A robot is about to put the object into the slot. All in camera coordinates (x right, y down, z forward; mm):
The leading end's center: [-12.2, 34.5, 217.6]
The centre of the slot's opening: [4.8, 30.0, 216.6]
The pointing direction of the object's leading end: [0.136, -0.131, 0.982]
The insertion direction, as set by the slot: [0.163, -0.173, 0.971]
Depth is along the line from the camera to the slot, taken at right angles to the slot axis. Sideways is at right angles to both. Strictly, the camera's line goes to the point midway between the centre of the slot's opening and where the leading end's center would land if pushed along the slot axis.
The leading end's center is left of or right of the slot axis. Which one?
Left
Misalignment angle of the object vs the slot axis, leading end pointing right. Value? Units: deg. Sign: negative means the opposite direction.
0
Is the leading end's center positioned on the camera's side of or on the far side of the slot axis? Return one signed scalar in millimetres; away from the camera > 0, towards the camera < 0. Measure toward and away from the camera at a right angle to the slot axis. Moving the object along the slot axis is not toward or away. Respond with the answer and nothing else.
+12.0
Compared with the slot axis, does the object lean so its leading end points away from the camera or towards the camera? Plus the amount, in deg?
Away, 3°
